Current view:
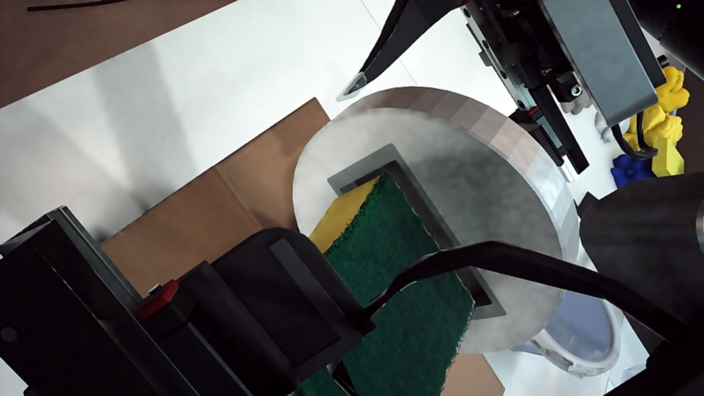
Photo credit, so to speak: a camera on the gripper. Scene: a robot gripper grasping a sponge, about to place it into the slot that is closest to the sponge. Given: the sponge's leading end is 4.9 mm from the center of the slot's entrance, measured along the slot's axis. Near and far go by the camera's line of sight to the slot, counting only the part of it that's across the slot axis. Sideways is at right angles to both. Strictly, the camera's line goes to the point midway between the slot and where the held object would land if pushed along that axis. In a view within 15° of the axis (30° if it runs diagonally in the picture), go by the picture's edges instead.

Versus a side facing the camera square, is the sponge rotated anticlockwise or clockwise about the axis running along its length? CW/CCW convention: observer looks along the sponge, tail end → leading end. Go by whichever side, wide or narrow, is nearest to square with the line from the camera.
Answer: Clockwise

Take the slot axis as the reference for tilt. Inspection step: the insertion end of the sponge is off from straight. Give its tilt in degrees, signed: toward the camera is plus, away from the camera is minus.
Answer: -9°

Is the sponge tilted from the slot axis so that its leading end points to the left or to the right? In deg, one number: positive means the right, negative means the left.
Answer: -4

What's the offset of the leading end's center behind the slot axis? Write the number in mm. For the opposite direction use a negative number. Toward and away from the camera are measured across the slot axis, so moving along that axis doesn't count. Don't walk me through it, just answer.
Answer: -0.7
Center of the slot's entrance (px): (413, 244)
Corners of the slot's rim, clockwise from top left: (337, 187), (396, 159), (493, 303), (429, 316)
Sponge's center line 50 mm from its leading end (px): (363, 322)
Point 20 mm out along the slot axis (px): (393, 272)
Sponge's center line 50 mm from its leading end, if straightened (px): (347, 327)
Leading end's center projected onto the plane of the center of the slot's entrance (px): (411, 241)
